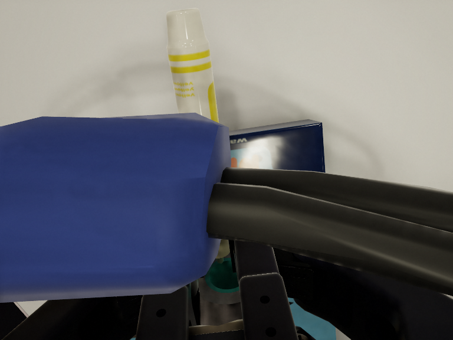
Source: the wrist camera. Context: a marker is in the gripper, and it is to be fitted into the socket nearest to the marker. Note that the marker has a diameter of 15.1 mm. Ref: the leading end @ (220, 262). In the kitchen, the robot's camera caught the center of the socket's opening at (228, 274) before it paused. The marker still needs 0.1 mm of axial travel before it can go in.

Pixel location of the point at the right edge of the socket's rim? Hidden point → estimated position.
(247, 271)

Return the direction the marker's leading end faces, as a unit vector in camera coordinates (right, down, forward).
[0.11, 0.88, 0.45]

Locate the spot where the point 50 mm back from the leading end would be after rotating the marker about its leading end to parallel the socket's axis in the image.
(206, 172)

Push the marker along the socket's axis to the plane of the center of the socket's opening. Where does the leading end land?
(220, 262)

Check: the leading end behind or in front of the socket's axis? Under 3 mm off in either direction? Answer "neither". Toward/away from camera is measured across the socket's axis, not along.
Behind

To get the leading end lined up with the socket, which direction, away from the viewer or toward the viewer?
Toward

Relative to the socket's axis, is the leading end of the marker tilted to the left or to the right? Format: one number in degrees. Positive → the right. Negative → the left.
0
